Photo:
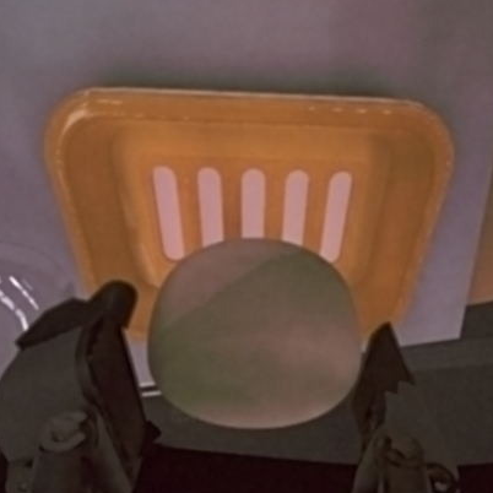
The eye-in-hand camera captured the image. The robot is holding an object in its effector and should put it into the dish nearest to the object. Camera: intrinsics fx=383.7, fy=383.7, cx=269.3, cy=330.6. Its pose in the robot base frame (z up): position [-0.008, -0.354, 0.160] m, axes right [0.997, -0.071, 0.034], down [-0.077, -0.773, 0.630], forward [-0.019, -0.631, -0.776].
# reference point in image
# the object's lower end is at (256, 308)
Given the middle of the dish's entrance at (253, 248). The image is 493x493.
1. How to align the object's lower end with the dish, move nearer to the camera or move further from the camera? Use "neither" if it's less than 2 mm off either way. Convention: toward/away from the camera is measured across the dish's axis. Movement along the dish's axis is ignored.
Nearer
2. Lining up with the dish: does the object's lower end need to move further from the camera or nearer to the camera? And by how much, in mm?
Nearer, 14.8 mm
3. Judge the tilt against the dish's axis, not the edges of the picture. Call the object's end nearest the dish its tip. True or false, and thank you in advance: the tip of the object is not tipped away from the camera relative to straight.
True
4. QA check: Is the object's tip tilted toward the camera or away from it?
The tip is tilted 13° toward the camera.
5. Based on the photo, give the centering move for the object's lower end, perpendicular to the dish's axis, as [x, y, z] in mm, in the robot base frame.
[0.4, 14.8, 0.0]
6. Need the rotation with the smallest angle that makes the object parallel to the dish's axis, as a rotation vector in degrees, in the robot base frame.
[-13, 2, 0]
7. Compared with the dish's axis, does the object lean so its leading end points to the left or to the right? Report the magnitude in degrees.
Right, 1 deg
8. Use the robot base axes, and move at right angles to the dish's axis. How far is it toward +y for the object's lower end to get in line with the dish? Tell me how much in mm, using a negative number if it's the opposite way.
+14.8
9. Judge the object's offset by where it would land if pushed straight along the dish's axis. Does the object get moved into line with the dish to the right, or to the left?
left
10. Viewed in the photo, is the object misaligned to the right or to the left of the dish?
Right
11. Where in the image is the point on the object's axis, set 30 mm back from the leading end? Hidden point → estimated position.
(254, 382)
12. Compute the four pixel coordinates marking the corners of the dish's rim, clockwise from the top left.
(46, 114), (451, 129), (388, 336), (110, 334)
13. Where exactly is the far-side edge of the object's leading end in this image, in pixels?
(256, 359)
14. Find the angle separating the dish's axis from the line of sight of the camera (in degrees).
27 deg
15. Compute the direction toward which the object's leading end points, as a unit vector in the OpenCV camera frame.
[-0.01, -0.79, 0.62]
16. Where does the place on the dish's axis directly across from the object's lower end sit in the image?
(253, 271)
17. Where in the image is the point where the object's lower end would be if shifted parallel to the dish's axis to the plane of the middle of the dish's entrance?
(255, 283)
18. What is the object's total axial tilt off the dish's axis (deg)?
13 deg
